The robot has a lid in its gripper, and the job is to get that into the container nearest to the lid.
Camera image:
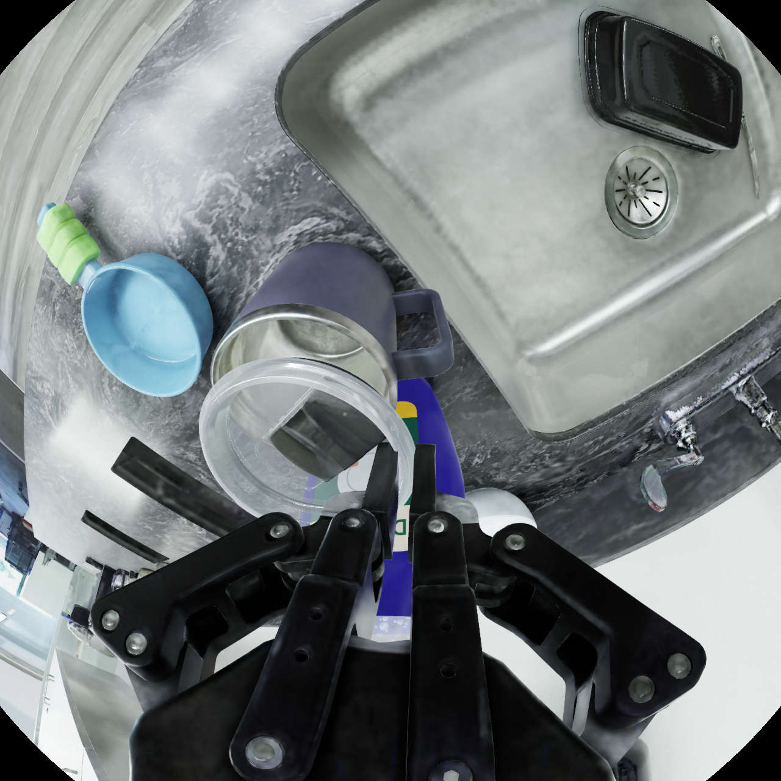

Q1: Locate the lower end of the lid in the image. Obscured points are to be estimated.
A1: (310, 440)
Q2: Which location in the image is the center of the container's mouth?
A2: (299, 399)
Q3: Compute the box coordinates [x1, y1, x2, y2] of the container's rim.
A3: [215, 321, 389, 455]
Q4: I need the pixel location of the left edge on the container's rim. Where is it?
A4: (215, 375)
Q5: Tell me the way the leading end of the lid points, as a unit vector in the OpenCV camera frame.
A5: [0.07, -0.51, 0.86]
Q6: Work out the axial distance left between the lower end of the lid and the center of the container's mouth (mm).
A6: 22.2
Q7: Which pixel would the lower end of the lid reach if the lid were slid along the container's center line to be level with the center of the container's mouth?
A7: (318, 404)
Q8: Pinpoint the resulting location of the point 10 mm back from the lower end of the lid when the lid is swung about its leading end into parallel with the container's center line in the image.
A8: (306, 459)
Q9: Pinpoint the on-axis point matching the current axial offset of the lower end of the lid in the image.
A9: (289, 435)
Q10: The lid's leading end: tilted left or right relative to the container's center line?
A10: right
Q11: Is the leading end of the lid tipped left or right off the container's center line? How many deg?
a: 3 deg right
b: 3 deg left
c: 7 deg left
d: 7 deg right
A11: d
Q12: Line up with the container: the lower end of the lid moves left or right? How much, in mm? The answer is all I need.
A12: 9.1 mm left
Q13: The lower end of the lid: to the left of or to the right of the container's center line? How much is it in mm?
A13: 9.1 mm right
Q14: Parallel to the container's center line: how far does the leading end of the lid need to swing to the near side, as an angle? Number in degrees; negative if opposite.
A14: 9
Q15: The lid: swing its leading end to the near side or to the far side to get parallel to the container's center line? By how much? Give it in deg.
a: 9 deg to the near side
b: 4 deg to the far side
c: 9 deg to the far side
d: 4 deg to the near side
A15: a
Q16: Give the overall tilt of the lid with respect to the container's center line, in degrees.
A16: 11
